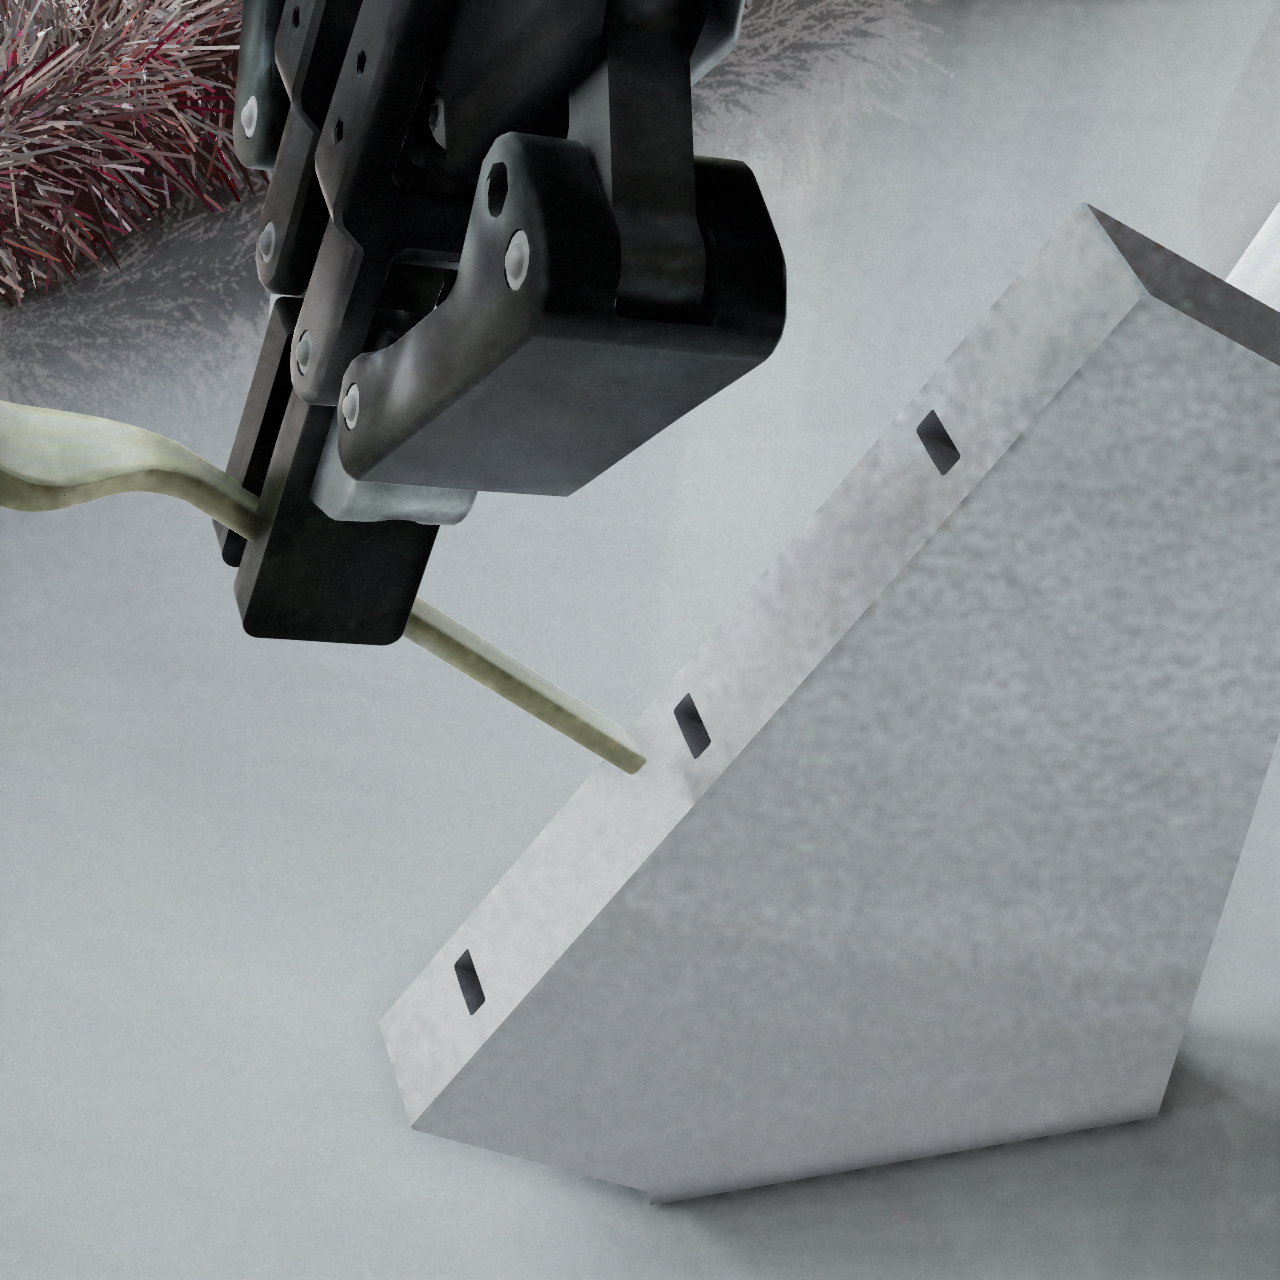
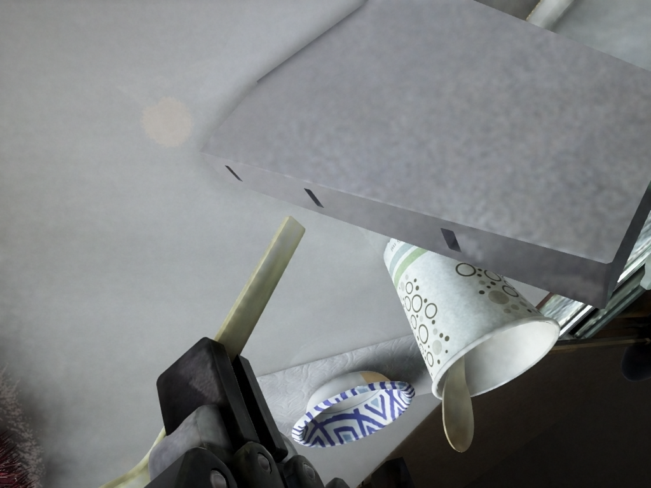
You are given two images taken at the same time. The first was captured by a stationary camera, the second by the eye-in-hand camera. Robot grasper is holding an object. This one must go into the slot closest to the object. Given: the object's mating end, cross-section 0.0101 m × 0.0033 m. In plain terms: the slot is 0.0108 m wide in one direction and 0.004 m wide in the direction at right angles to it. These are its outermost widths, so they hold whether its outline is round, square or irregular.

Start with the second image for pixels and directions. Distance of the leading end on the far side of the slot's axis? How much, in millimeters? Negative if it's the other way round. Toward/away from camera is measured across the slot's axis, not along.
+6.7
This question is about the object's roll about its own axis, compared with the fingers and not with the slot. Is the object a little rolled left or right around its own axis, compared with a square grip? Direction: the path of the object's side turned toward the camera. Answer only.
left
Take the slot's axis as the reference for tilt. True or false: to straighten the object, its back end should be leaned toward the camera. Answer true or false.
false
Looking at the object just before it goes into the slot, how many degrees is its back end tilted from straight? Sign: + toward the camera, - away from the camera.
+8°
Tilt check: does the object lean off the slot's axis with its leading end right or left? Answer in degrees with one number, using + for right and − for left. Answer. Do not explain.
-7
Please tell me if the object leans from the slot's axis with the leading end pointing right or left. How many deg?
7° left
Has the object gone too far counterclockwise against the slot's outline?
Yes
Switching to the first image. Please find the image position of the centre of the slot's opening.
(691, 726)
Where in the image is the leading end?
(627, 752)
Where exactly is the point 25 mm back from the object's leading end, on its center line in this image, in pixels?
(508, 677)
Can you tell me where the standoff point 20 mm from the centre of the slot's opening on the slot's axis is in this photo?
(583, 685)
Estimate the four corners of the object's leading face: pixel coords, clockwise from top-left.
(620, 725), (649, 762), (634, 779), (606, 741)
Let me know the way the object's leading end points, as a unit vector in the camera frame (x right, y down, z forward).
[0.64, 0.42, 0.64]
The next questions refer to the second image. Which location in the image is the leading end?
(296, 222)
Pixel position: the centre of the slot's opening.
(313, 198)
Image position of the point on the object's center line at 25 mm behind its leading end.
(264, 279)
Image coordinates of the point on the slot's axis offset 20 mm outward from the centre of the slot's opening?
(282, 241)
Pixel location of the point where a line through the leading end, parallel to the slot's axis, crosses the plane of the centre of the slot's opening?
(310, 202)
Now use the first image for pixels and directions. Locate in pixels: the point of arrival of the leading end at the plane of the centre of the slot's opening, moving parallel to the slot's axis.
(680, 771)
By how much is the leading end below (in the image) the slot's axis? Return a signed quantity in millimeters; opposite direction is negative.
+6.6
